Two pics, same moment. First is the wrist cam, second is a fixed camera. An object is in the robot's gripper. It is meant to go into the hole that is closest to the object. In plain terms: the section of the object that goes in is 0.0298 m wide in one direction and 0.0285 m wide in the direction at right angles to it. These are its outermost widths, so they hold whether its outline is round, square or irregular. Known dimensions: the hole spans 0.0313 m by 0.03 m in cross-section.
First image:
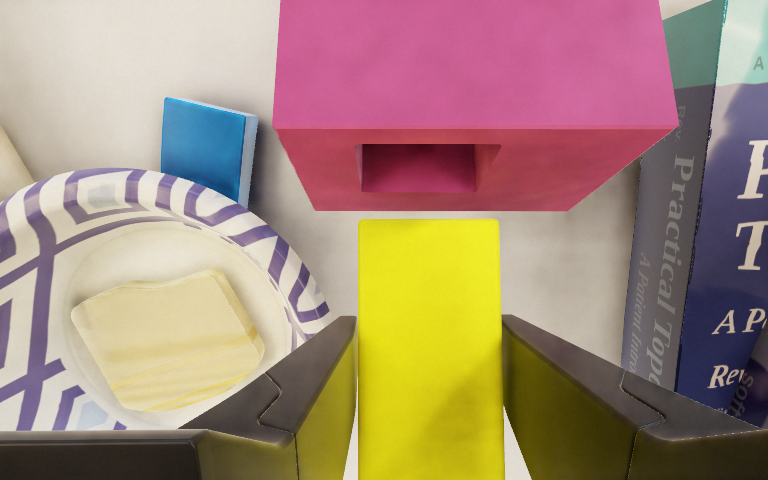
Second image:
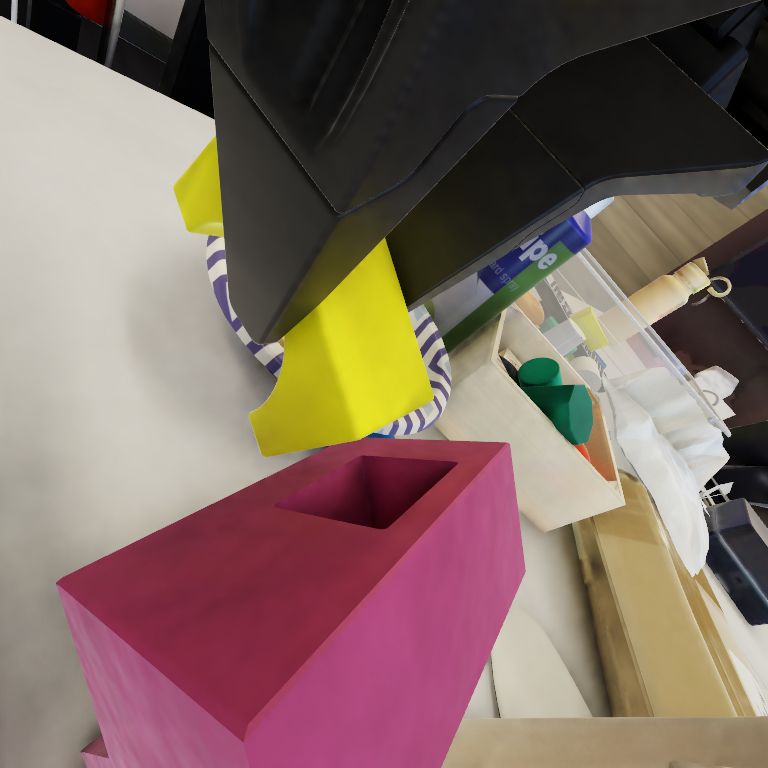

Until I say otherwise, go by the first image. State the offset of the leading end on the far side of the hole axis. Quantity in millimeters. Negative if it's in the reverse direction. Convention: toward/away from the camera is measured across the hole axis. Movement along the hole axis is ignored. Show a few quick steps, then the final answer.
The first image: leading end at (424, 224), hole at (422, 171)
The second image: leading end at (352, 428), hole at (369, 483)
Let g be the gap along the axis, d the offset away from the first image's camera, and s the offset to the right in the first image
s ≈ 0.1 mm
In the first image it looks 12.6 mm out along the axis: 0.93 g + 0.38 d = 12.6
In the second image it looks -1.6 mm across the axis (right is positive): -0.81 d - 0.59 s = -1.6
Solving: g = 12.8 mm, d = 1.9 mm
Answer: 1.9

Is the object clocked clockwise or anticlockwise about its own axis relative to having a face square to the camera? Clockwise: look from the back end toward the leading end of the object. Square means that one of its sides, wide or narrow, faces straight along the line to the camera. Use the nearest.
Clockwise

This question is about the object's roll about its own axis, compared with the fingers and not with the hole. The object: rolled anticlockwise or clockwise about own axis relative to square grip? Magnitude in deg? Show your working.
Across its leading end, its midline runs from (362, 225) to (486, 224)
Square in the fingers, that would run from (362, 224) to (486, 224)
So it's rolled about 1° anticlockwise
Answer: 1° anticlockwise

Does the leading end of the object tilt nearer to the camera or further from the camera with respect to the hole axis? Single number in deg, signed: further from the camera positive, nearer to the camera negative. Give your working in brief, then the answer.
If it were straight, the object would be seen about 74° from end-on
It's seen about 84° from end-on
Its back end leans 84 - 74 = 10° further from the camera, so its leading end points nearer to the camera
Answer: -10

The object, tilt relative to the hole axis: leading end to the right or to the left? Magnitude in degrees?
1° right

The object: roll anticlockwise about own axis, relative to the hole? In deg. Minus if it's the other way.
1

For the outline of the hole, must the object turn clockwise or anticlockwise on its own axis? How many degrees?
1° clockwise

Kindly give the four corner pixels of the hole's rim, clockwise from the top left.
(353, 143), (503, 144), (475, 192), (361, 192)

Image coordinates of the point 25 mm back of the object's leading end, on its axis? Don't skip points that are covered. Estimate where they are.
(425, 331)

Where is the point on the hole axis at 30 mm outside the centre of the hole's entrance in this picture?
(425, 296)

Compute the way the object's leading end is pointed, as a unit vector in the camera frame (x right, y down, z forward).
[0.00, -1.00, 0.07]

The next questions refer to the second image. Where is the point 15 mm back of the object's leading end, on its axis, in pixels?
(332, 363)

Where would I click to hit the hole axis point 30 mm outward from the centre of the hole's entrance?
(346, 350)

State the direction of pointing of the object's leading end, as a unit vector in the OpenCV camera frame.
[0.30, 0.95, 0.03]

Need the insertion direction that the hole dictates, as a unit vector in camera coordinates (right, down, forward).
[0.16, 0.98, 0.13]

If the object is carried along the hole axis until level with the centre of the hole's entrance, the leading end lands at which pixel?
(362, 482)

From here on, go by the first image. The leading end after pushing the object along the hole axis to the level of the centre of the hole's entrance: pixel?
(423, 174)

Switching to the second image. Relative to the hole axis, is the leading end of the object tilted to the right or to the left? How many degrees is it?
8° right
